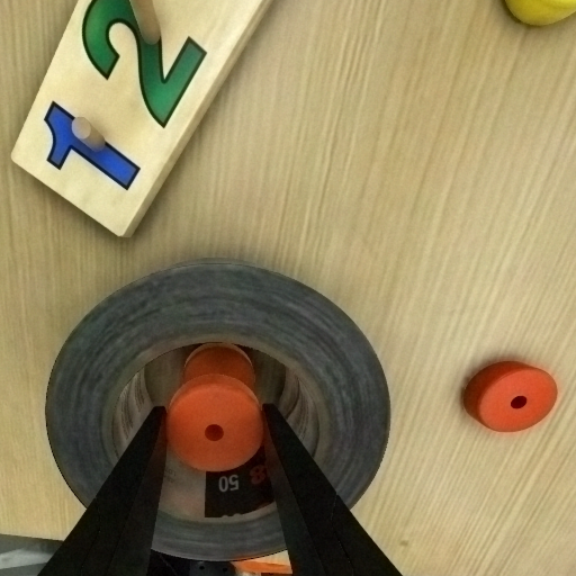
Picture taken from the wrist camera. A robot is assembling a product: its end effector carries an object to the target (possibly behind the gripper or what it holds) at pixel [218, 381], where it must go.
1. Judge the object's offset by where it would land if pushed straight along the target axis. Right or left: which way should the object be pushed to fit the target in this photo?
It should be pushed to the right.
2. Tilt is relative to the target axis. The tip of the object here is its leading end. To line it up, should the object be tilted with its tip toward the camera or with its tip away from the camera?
Tilt it 3° with its tip toward the camera.
